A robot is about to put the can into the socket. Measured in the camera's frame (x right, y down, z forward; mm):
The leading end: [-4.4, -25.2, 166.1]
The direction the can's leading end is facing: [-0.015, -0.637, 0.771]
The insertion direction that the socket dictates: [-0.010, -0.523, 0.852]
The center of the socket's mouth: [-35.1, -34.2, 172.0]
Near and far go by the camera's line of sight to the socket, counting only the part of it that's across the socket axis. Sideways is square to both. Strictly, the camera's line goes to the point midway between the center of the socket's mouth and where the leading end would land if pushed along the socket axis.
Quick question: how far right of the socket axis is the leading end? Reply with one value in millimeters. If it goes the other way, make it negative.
30.6
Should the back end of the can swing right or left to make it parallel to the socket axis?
Left
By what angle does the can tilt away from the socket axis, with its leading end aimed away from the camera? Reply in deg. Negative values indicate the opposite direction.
-7.7
